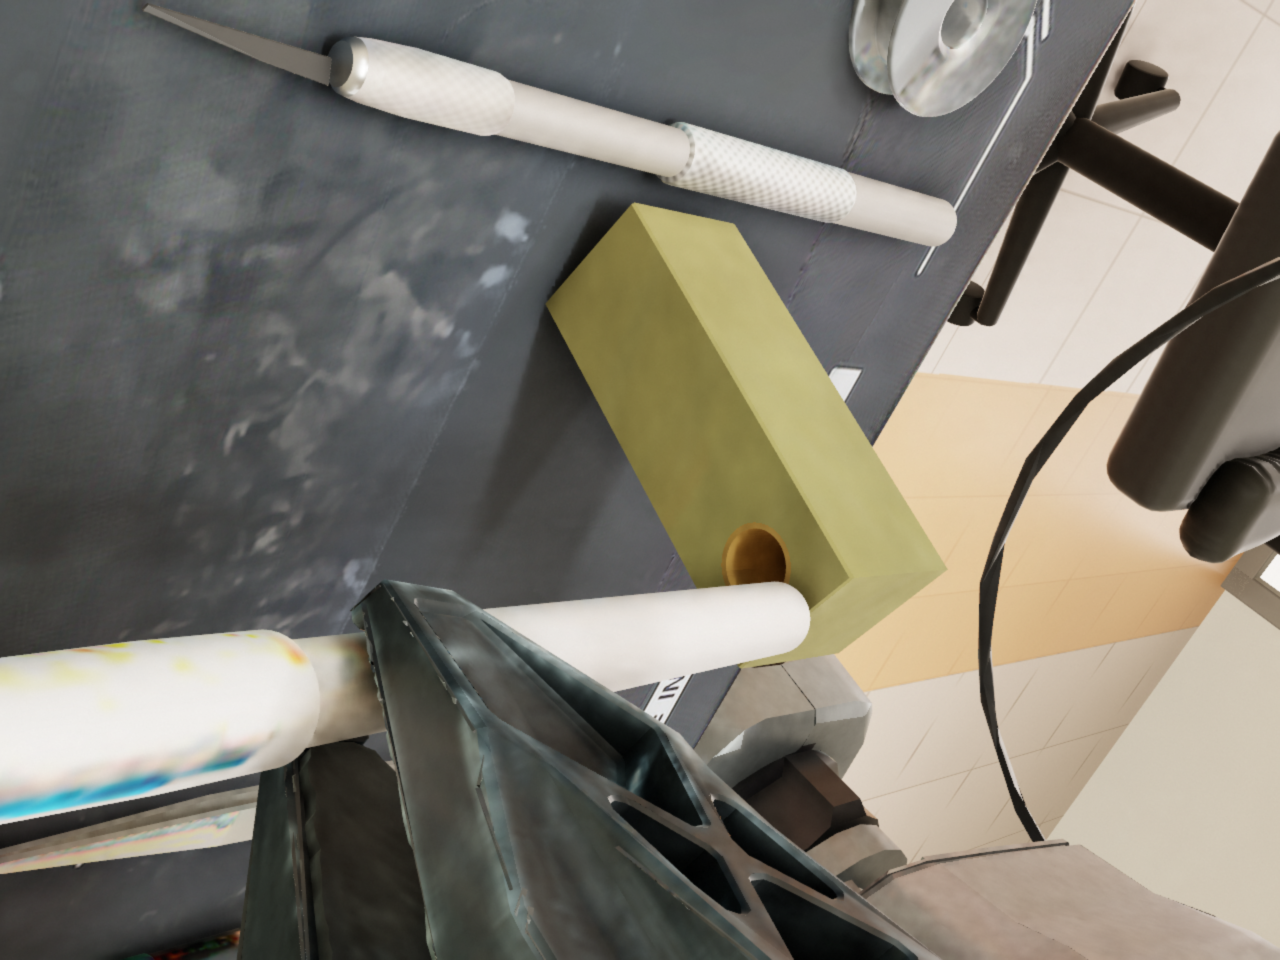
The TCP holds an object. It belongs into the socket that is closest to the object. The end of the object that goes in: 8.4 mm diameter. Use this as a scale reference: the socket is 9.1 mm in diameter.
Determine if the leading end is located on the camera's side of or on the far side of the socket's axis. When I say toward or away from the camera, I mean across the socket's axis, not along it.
camera's side
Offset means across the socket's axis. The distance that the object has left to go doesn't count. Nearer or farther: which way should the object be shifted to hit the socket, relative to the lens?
Farther
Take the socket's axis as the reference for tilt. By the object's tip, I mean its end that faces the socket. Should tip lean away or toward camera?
toward
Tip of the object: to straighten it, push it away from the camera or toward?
Toward
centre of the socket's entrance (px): x=755, y=566
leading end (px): x=776, y=617
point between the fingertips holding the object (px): x=353, y=647
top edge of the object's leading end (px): x=772, y=581
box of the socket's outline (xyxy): [725, 528, 785, 603]
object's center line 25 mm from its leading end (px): x=690, y=631
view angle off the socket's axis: 38 degrees
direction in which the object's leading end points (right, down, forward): [0.43, 0.03, 0.90]
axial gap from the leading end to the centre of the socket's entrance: 2.2 mm
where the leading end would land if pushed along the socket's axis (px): x=788, y=616
